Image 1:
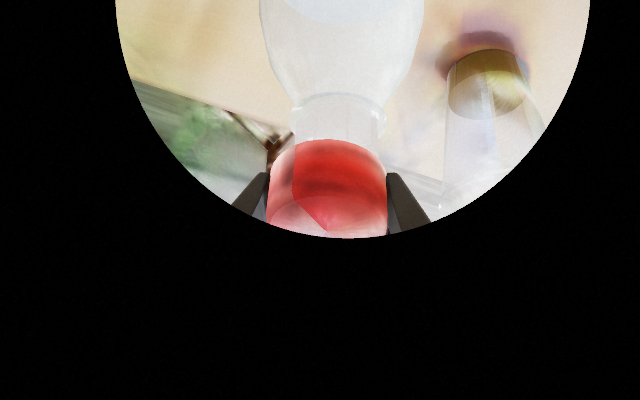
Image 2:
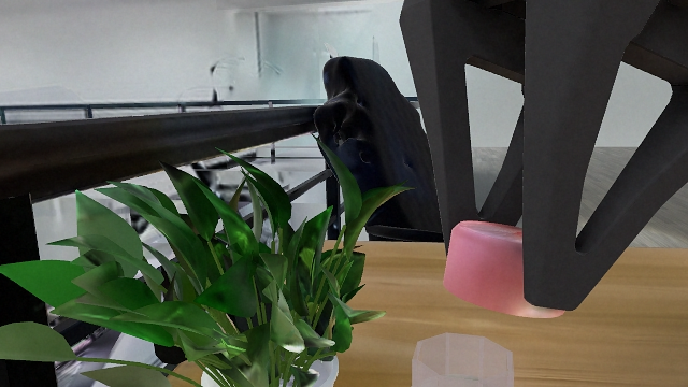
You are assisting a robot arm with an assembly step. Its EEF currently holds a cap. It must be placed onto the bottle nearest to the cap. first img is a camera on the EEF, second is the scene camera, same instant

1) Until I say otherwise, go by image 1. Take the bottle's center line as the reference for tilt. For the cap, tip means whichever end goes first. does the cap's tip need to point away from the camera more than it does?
no
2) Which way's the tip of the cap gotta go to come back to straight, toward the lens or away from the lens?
Toward
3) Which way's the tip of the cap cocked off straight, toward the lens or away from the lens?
Away
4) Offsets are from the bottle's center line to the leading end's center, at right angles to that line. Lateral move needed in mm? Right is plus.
2 mm
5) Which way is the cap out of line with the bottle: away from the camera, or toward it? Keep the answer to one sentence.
It is out of line toward the camera.
